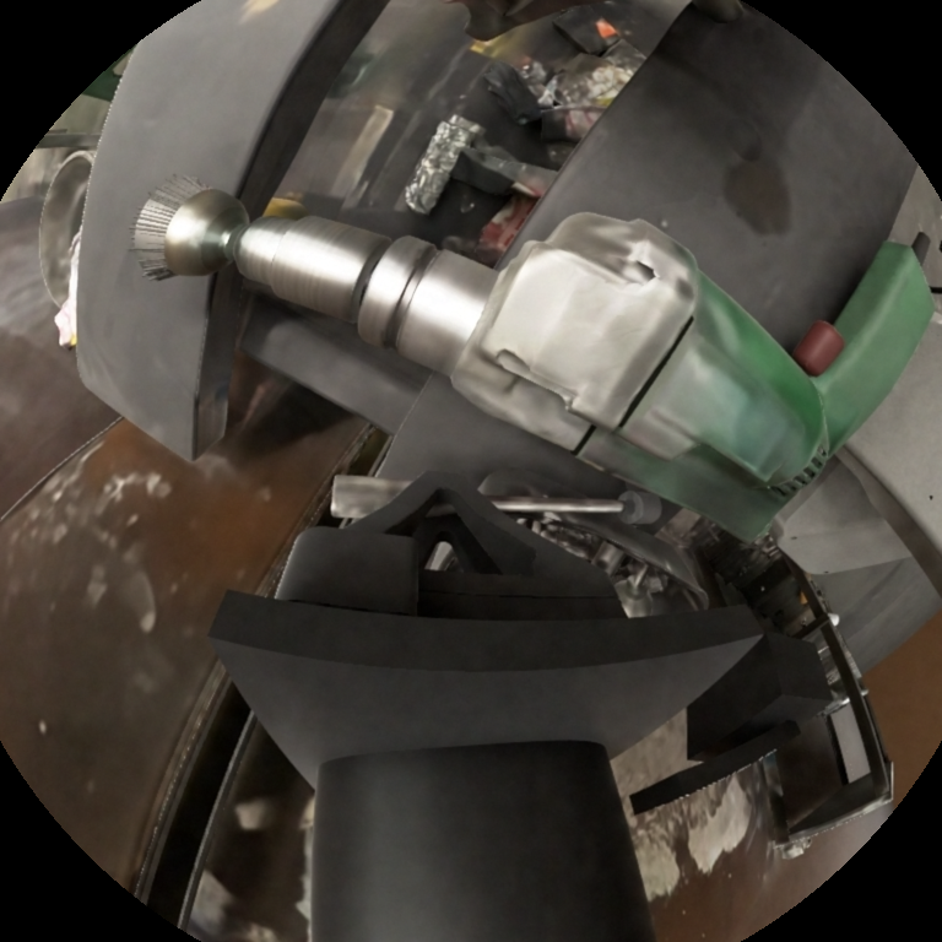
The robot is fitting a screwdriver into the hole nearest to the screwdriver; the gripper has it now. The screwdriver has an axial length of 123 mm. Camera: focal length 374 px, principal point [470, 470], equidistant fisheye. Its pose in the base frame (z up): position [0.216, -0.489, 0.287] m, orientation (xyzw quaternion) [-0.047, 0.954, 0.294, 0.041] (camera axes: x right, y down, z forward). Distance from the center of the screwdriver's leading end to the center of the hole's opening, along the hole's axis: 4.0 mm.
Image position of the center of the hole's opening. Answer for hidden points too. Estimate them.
[629, 507]
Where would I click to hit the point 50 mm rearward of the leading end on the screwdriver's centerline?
[524, 503]
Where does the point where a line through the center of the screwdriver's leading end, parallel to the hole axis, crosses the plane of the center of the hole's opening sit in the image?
[628, 506]
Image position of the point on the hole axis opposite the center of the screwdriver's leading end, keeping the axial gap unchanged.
[624, 507]
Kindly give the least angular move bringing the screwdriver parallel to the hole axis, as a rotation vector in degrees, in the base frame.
[2, -15, -13]
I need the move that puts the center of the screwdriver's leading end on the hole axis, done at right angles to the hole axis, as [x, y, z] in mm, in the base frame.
[-0.3, 0.1, 0.5]
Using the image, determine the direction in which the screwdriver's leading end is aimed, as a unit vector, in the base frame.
[-0.95, 0.14, -0.28]
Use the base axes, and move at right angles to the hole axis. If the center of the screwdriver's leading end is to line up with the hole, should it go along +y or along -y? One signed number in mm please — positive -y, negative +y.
0
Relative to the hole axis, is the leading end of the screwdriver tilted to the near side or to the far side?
near side
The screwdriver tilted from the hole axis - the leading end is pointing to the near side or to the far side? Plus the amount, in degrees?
near side, 20 degrees
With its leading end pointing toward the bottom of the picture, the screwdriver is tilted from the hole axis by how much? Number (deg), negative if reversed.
-1
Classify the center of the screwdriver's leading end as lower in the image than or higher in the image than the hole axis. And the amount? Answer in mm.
0 mm
